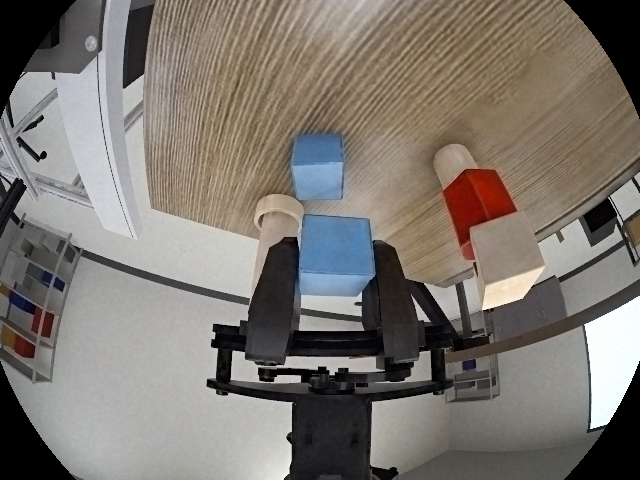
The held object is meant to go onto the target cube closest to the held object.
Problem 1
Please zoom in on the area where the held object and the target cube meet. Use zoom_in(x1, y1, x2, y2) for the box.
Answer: zoom_in(190, 110, 410, 330)
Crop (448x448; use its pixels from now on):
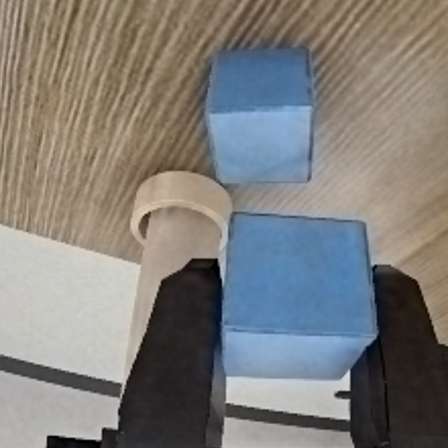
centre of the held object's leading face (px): (289, 251)
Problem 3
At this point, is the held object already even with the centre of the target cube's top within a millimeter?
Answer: no
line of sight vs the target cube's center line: 45°
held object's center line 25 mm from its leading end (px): (290, 352)
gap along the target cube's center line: 34.2 mm
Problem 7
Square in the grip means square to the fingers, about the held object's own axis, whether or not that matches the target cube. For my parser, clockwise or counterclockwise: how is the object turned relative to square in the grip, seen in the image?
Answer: clockwise
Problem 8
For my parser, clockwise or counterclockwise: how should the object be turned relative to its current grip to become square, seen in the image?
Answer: counterclockwise
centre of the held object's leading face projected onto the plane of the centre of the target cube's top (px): (288, 148)
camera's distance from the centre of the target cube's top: 13.5 cm
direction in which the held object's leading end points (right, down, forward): [0.02, -0.86, 0.51]
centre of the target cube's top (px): (262, 149)
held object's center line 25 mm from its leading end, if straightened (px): (290, 351)
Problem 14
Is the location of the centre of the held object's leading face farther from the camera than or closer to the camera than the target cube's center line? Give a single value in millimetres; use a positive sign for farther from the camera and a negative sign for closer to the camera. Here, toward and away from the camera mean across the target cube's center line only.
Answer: -0.5
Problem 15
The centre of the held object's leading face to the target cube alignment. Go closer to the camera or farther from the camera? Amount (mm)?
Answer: farther, 0.5 mm
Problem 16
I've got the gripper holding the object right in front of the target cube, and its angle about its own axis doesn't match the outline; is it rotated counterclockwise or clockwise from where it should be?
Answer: It's rotated 8° clockwise from where it should be.
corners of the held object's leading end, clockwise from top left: (229, 208), (367, 219), (336, 285), (225, 278)
